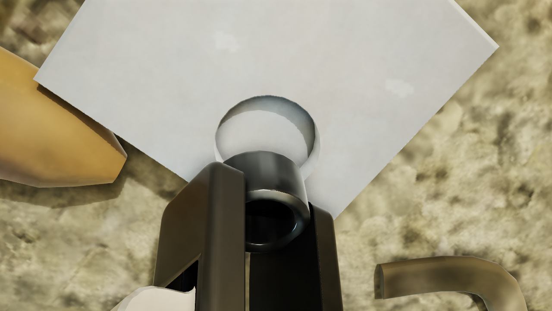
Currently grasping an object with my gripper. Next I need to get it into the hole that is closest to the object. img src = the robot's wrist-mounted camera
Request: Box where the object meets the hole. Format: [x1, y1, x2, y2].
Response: [70, 30, 310, 270]
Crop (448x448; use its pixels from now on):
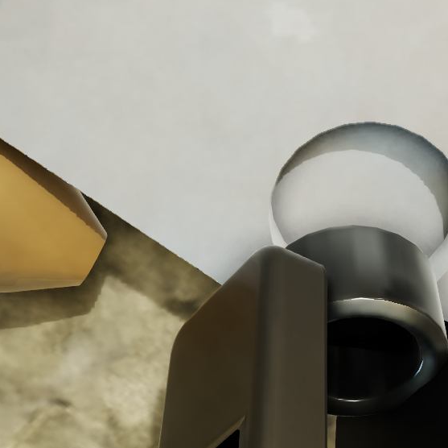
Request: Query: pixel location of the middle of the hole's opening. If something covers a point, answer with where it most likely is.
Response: (369, 218)
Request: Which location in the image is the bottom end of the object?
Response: (350, 285)
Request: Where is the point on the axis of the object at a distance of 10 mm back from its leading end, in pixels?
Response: (357, 352)
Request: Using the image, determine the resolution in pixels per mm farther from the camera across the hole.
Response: 7.7
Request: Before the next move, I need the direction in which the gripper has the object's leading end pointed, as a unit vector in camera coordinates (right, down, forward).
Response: [-0.10, -0.68, 0.73]
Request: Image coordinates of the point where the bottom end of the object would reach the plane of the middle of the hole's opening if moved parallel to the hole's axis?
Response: (347, 265)
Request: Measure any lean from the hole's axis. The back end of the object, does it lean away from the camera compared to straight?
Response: Yes
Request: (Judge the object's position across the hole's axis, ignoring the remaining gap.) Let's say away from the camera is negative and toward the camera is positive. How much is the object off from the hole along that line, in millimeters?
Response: -6 mm
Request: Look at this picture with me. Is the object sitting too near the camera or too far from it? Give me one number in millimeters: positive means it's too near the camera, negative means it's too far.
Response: -6 mm
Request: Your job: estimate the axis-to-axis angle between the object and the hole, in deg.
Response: 20°
